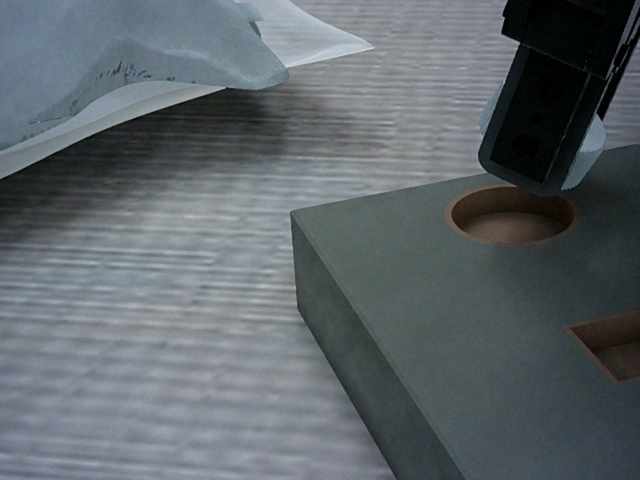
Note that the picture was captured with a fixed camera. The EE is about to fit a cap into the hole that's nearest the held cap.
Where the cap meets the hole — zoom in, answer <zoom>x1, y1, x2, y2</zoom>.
<zoom>360, 40, 640, 320</zoom>
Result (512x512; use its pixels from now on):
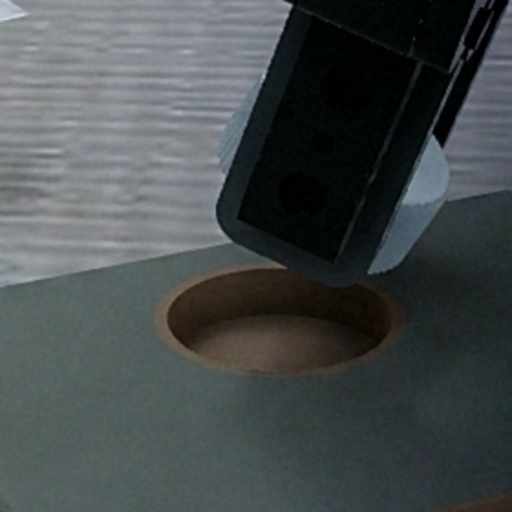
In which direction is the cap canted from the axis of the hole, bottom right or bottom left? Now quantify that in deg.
31° left
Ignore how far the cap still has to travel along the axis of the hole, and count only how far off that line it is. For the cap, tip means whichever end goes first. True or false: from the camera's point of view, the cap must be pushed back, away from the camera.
False
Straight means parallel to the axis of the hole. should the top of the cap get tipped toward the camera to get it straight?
no
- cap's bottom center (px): (311, 195)
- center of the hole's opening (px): (278, 317)
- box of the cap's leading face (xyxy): [216, 118, 405, 275]
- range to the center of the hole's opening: 35.4 cm
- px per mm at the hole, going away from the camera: 3.3
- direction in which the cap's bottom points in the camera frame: [-0.44, 0.66, 0.61]
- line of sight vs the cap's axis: 61°
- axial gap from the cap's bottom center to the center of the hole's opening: 16.5 mm
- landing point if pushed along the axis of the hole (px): (309, 299)
